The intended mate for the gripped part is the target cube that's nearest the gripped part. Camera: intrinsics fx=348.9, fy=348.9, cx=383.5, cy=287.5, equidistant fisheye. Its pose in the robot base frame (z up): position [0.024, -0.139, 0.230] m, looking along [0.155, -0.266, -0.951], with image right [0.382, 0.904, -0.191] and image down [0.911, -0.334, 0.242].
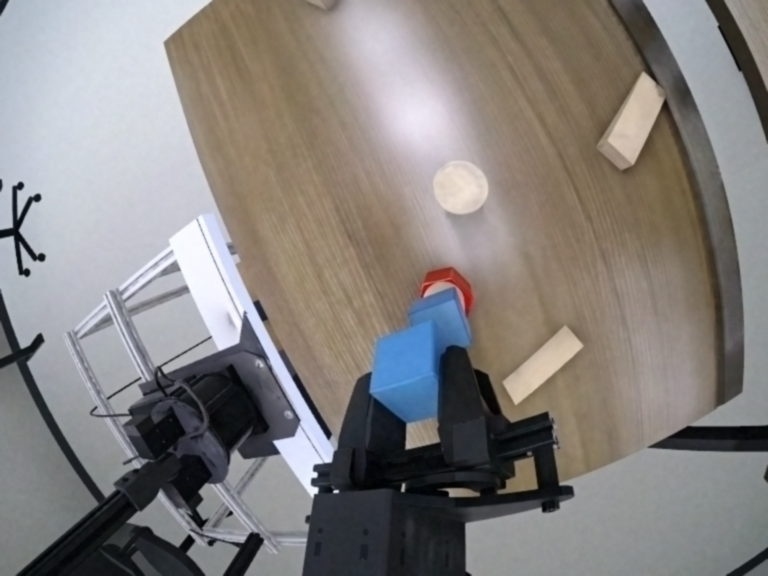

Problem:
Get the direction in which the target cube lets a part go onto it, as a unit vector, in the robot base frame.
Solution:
[0.00, 0.00, -1.00]

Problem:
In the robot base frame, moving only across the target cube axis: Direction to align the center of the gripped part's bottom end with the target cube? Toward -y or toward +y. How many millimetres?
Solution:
+y, 6 mm

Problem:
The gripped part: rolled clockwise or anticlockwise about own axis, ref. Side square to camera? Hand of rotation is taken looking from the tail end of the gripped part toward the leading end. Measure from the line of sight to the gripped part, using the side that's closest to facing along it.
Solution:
Anticlockwise

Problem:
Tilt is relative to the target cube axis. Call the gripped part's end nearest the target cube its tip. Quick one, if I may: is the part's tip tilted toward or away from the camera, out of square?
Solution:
Toward

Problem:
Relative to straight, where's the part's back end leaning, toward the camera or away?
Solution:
It's leaning away from the camera.

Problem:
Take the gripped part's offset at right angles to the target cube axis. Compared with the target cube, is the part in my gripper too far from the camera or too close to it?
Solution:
It's too close to the camera.

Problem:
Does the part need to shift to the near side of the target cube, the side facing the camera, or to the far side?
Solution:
far

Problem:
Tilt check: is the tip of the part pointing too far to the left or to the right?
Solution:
left

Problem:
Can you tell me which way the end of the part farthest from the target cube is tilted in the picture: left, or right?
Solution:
Right

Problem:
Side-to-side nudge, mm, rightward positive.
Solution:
8 mm

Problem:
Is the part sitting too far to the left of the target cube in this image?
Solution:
Yes

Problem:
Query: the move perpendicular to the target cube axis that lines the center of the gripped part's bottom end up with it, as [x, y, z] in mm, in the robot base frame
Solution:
[6.2, 5.6, 0.0]

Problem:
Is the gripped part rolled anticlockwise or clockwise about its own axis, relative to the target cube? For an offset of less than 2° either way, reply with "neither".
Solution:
Anticlockwise

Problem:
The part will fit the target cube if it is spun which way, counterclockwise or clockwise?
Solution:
clockwise

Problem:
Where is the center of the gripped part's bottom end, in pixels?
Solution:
[420, 348]

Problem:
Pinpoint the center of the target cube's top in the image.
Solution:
[439, 330]

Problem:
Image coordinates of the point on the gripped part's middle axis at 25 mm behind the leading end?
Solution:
[419, 394]

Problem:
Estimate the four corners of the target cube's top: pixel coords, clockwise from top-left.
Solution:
[406, 314], [455, 297], [472, 345], [424, 360]

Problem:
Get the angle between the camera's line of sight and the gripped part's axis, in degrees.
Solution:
50°

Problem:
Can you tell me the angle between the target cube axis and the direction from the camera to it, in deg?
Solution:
21°

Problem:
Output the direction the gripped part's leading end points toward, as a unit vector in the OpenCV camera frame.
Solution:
[0.08, -0.65, 0.76]

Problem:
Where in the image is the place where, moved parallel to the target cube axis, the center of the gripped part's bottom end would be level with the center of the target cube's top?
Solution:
[426, 323]
